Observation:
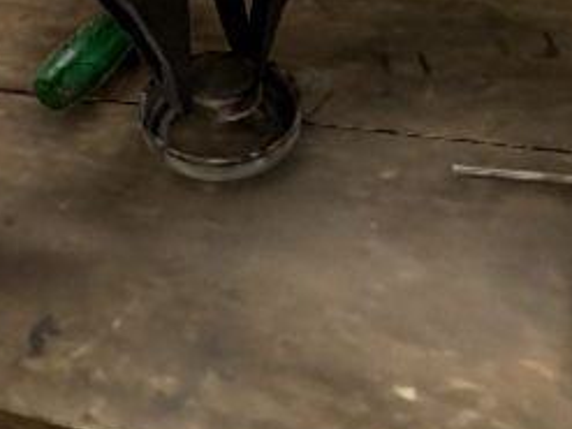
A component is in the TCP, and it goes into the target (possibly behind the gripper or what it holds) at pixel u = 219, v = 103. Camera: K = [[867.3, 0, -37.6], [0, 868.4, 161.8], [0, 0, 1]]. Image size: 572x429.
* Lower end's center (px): x=220, y=96
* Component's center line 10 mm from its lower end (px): x=218, y=76
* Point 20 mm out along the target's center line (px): x=218, y=66
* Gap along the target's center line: 0.0026 m
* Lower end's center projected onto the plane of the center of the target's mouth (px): x=220, y=101
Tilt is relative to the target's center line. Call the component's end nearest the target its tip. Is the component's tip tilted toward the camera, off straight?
Yes.
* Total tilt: 5°
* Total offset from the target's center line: 0.0012 m
